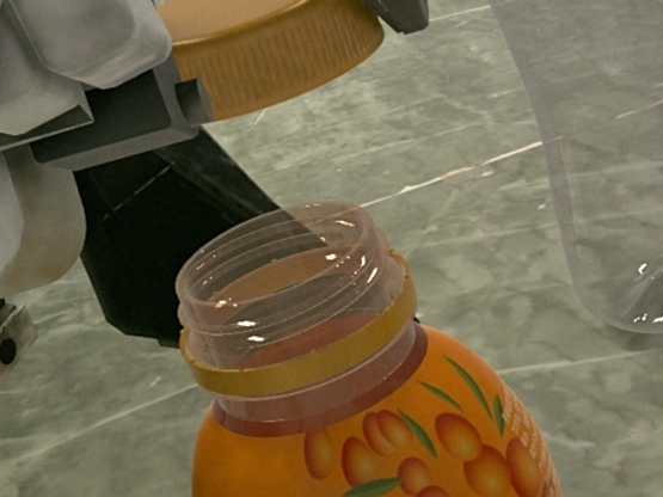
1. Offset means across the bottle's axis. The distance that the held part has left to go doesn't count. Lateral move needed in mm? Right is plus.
-8.6 mm
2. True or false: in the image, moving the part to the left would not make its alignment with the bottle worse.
True
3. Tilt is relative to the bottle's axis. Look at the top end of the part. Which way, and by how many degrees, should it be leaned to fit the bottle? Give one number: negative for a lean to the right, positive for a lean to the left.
+2°
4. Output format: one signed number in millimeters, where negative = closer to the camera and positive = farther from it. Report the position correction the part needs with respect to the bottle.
1.6
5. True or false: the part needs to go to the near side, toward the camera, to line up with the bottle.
False
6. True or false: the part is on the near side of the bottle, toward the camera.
True
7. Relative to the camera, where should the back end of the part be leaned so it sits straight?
Toward the camera
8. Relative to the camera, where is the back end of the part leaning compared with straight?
Away from the camera
